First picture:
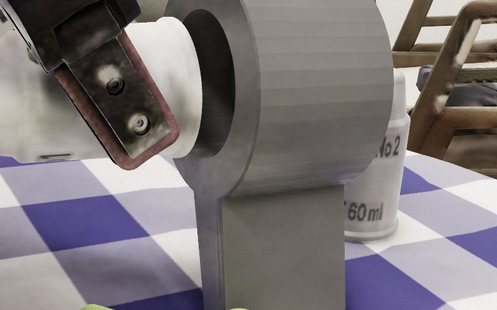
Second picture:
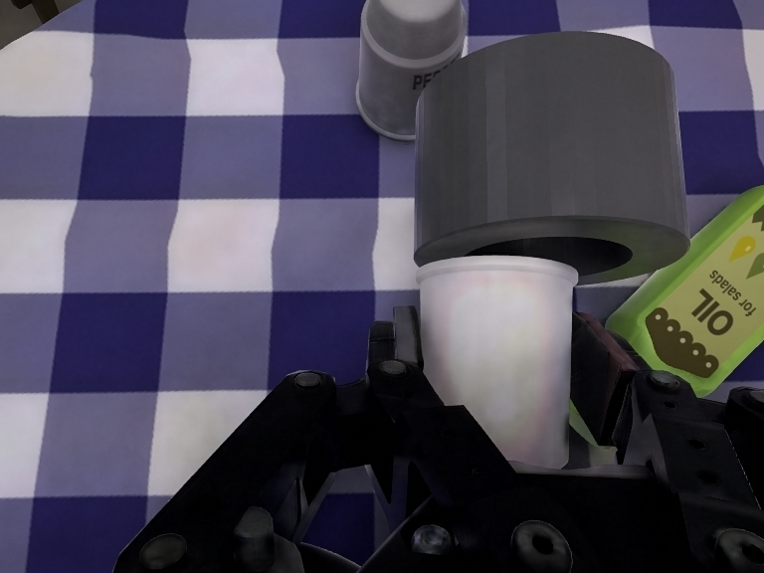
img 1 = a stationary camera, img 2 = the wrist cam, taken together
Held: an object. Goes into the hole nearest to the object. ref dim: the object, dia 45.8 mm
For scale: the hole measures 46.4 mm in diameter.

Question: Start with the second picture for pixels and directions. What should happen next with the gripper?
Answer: Shift the object 14 mm right and 1 mm to the near side. Then slide it straight in.
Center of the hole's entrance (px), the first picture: x=200, y=84
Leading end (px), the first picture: x=174, y=87
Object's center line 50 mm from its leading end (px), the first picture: x=16, y=97
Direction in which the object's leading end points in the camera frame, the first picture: [0.88, -0.10, 0.46]
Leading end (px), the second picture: x=494, y=274
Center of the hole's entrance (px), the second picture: x=543, y=261
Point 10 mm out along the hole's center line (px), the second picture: x=544, y=295
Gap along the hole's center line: 3 mm
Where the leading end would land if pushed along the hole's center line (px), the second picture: x=494, y=264
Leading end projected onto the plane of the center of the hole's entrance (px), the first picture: x=182, y=87
